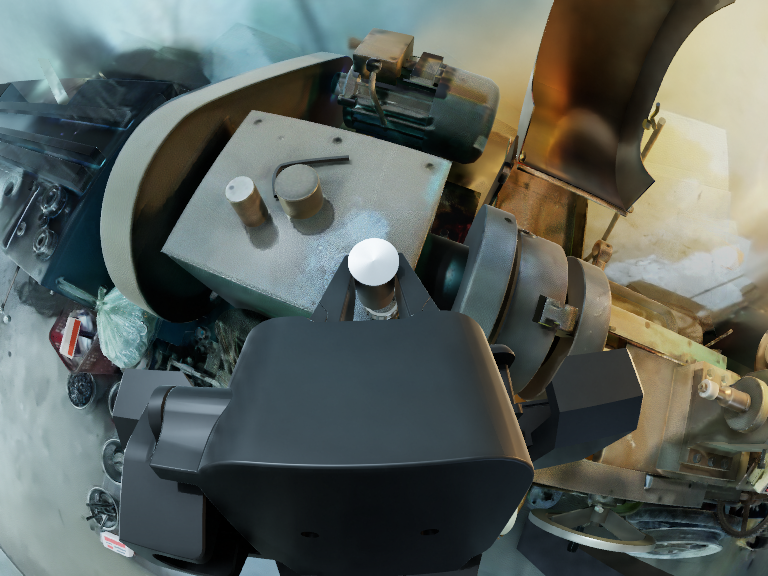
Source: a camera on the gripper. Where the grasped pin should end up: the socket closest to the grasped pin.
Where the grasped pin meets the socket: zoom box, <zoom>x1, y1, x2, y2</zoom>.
<zoom>300, 240, 440, 380</zoom>
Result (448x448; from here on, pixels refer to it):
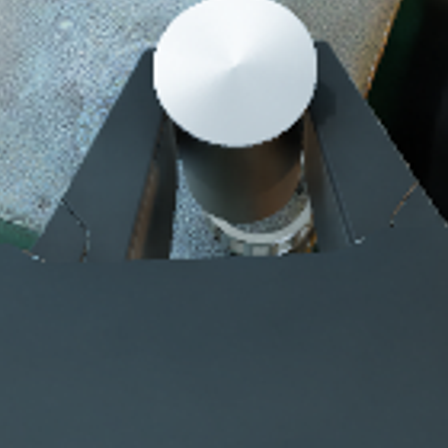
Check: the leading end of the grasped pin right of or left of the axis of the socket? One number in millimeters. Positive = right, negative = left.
-3
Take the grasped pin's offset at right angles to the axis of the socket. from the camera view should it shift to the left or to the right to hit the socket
to the right
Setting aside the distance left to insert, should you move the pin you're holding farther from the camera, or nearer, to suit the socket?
Farther
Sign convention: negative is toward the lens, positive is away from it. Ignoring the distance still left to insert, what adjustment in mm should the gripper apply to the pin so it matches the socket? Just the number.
9
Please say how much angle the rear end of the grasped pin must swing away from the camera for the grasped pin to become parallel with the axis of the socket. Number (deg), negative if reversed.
0.3
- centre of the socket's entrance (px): (260, 186)
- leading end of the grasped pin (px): (242, 167)
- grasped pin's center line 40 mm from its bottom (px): (236, 82)
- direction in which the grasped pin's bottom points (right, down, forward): [0.00, 0.30, 0.95]
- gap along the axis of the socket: 40 mm
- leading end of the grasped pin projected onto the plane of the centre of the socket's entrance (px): (241, 225)
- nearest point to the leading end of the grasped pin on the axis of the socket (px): (263, 121)
